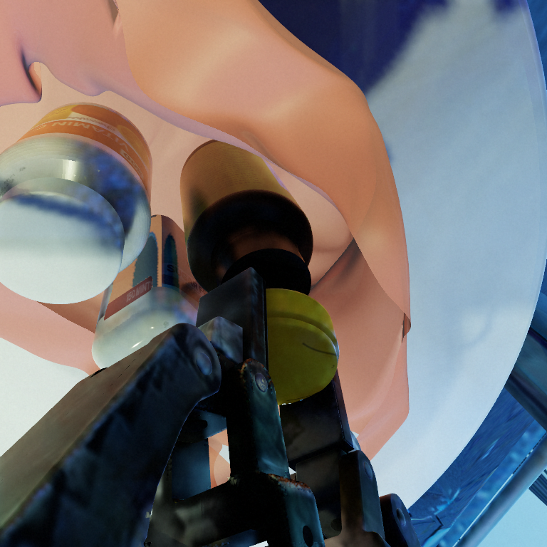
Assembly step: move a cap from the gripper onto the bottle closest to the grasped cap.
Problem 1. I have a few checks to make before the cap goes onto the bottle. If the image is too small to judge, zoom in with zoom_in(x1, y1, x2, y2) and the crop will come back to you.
zoom_in(160, 180, 390, 410)
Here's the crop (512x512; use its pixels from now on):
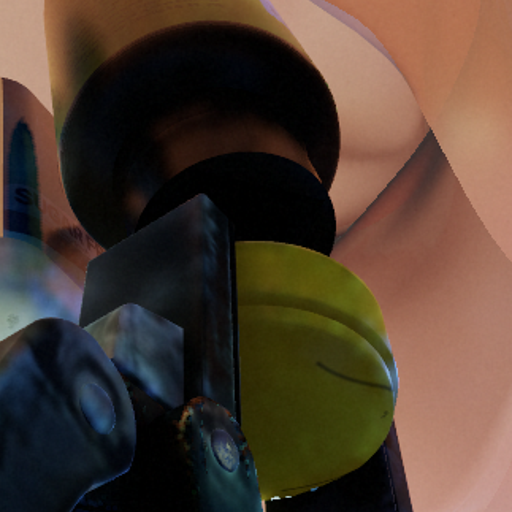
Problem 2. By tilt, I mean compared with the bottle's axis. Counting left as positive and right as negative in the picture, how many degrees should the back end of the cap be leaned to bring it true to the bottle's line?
-12°
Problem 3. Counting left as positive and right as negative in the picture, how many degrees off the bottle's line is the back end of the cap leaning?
12°
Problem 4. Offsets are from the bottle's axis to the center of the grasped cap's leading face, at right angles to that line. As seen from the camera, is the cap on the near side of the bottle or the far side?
far
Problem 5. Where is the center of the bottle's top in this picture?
x=236, y=243
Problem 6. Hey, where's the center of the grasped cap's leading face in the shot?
x=251, y=342
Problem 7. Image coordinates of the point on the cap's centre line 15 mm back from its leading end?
x=254, y=422
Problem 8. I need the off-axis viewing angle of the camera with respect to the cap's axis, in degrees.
47°
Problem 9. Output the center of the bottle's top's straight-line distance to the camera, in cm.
13.7 cm
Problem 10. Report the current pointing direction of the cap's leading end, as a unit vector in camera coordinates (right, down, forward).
[-0.03, -0.62, 0.79]
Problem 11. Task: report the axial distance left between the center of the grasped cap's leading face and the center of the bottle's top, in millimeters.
9 mm
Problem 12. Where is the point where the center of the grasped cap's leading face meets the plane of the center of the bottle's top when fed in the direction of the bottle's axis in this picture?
x=238, y=305
